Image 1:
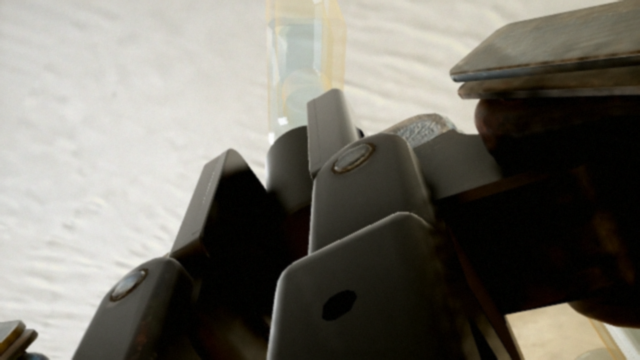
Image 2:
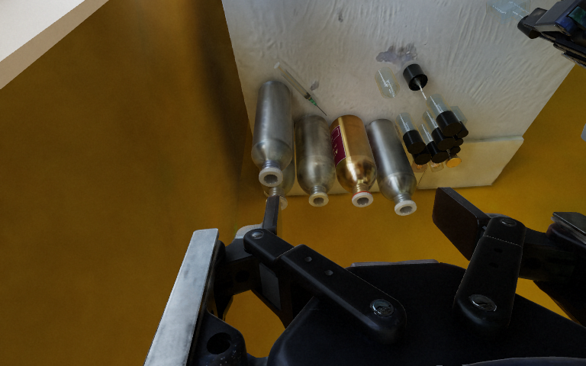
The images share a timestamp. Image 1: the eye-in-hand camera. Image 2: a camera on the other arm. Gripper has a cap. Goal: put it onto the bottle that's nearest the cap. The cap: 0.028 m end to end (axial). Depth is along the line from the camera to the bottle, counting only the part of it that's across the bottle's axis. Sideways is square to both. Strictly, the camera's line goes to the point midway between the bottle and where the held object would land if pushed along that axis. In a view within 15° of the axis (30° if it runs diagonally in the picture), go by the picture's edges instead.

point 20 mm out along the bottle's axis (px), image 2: (528, 22)
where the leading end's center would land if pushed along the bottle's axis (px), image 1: (305, 124)
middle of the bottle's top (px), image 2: (520, 16)
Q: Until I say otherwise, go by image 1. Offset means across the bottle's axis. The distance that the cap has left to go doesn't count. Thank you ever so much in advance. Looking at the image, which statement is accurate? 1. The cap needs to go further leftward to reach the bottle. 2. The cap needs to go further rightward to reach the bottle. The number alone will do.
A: 2
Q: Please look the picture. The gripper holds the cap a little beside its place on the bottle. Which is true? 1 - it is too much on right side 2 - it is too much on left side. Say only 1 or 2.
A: 2
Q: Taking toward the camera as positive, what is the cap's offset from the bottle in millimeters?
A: -3.5 mm
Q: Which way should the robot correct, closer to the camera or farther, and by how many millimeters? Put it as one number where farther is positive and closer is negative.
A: -3.5 mm
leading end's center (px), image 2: (525, 22)
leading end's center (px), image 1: (310, 165)
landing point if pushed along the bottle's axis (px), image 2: (517, 17)
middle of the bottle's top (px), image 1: (309, 110)
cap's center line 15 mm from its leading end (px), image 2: (532, 27)
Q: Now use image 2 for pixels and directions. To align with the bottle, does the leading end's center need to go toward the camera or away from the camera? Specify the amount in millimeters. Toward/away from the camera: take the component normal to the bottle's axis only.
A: 3.0 mm away
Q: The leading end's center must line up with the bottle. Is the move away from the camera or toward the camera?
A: away
